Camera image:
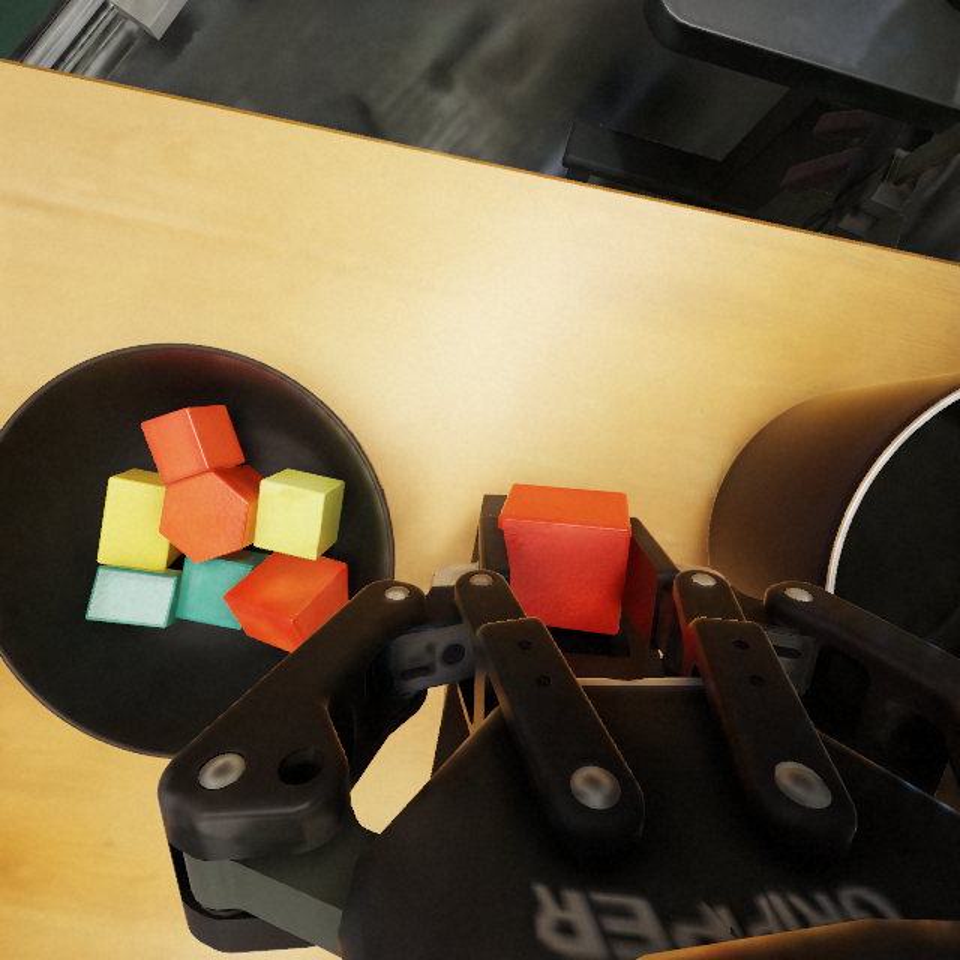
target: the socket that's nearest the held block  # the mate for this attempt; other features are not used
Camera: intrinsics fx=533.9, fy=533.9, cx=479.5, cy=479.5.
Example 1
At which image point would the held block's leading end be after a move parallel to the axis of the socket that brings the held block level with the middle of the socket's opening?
(557, 616)
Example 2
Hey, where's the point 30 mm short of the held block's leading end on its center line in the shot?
(565, 519)
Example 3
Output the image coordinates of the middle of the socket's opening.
(557, 617)
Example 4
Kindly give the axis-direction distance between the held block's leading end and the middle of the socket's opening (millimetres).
5 mm
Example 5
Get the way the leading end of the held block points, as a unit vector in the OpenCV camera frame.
[-0.01, 0.92, 0.38]
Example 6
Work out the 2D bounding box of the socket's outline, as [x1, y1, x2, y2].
[489, 584, 631, 657]
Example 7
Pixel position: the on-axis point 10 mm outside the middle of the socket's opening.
(560, 592)
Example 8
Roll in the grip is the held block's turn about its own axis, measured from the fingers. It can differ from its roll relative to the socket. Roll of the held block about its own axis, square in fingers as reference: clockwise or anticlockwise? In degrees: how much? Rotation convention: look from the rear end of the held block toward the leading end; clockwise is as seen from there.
clockwise, 13°
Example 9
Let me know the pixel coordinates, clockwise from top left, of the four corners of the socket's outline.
(496, 584), (617, 591), (631, 657), (489, 647)
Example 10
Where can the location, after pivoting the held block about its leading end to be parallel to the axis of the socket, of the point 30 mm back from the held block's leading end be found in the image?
(566, 523)
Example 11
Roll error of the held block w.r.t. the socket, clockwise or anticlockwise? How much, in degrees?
clockwise, 7°
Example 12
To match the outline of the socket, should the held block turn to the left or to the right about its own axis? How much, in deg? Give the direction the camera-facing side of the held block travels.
right, 7°
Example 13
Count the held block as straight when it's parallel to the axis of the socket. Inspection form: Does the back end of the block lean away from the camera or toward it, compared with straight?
The back end leans 4° away from the camera.
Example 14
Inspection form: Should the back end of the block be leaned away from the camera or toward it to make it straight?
The back end should be leaned 4° toward the camera.
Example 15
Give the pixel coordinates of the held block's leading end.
(558, 604)
